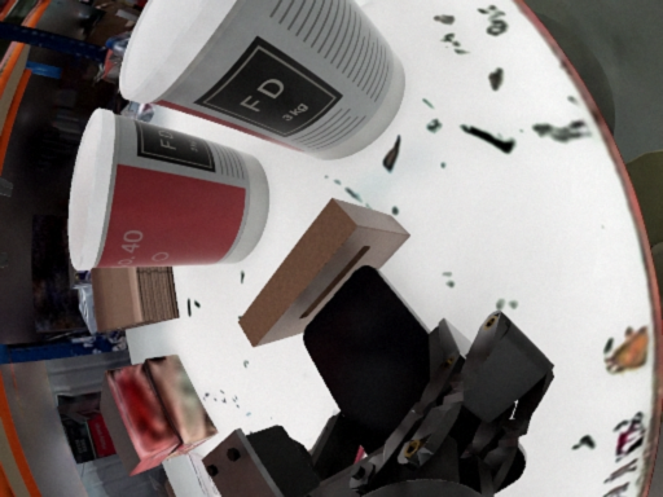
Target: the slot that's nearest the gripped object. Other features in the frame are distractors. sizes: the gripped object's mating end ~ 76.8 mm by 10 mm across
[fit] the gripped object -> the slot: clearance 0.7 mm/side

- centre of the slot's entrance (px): (332, 285)
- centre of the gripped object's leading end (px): (333, 299)
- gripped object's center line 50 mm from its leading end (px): (370, 356)
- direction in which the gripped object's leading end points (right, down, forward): [-0.45, -0.61, 0.65]
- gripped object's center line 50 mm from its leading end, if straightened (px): (378, 356)
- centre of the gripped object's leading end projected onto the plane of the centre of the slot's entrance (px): (326, 289)
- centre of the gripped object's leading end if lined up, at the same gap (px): (340, 294)

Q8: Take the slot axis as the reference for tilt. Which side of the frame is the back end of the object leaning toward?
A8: Left

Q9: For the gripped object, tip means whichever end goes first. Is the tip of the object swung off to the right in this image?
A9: Yes.

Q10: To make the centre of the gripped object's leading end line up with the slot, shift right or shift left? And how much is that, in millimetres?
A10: right, 5.6 mm

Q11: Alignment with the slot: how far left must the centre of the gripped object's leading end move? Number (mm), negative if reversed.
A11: -5.6

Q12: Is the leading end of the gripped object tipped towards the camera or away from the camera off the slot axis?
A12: away

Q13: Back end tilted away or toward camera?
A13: toward

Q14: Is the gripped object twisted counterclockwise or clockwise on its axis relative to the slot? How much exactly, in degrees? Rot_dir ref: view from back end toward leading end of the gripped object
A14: clockwise, 5°

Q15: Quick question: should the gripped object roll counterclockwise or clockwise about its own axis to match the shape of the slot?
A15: counterclockwise
